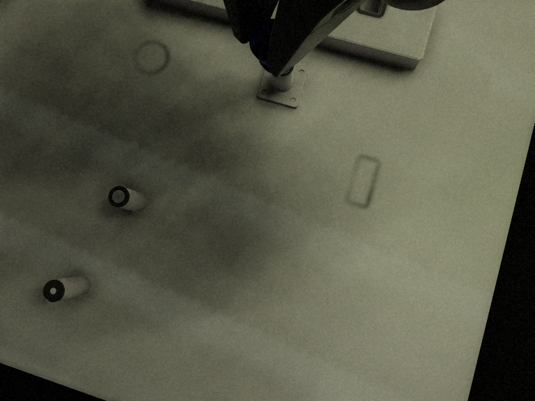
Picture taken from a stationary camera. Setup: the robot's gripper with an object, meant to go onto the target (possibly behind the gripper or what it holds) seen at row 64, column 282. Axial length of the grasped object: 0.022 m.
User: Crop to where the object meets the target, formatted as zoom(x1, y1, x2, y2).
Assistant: zoom(220, 0, 330, 110)
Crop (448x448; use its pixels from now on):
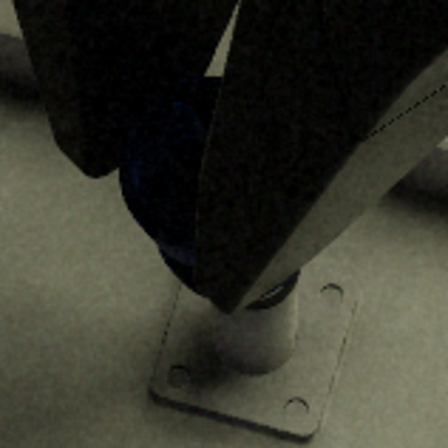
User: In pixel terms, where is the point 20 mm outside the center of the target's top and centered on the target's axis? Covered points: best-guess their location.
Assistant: (252, 142)
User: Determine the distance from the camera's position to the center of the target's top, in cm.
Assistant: 14.8 cm
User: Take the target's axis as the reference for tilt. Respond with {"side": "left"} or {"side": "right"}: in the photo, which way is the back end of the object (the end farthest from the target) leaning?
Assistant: {"side": "left"}
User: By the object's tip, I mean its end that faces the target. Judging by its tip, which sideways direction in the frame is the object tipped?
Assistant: Right
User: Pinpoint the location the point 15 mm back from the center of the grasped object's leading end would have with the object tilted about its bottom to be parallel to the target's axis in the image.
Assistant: (237, 124)
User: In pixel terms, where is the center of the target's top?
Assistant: (253, 263)
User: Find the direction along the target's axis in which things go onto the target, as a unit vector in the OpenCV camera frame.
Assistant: [0.05, 0.12, 0.99]
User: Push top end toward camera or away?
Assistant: away
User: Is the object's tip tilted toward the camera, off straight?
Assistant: No.
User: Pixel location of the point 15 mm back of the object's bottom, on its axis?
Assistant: (197, 159)
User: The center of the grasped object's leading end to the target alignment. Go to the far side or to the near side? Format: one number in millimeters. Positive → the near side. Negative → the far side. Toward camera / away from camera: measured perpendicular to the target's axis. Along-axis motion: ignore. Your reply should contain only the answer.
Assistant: 1.4
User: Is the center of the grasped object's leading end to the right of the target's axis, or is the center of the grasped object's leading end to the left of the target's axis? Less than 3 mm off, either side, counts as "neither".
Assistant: neither
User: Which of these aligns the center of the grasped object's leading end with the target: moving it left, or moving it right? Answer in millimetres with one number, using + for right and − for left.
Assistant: 1.2
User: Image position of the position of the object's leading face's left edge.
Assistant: (160, 230)
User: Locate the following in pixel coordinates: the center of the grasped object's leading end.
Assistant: (239, 221)
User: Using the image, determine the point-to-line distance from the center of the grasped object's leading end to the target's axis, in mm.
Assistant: 1.8
